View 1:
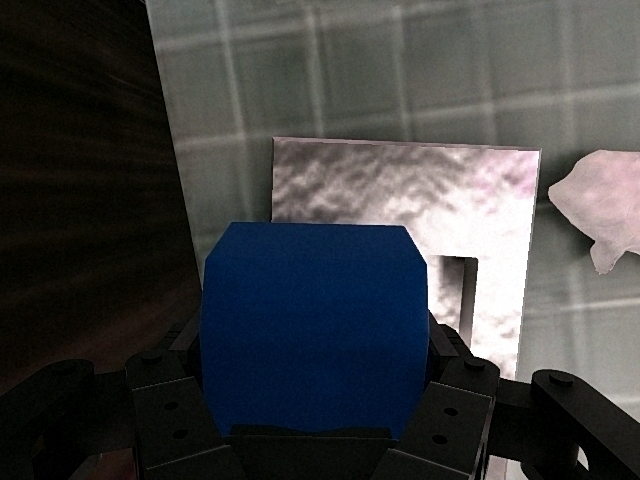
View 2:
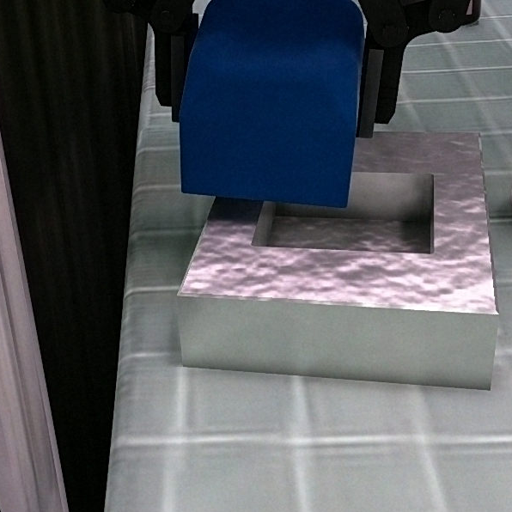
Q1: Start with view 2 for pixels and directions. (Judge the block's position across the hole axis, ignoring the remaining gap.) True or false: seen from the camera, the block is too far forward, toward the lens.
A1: False
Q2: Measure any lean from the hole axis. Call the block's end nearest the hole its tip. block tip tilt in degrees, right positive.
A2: -4
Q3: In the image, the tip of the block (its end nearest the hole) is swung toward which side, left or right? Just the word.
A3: left
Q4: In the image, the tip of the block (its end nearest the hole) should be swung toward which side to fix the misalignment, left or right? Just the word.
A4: right
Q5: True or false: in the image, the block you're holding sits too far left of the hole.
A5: True
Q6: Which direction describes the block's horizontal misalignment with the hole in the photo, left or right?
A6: Left
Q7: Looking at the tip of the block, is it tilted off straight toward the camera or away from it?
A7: Away
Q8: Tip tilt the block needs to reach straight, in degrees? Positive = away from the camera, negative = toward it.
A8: -12°
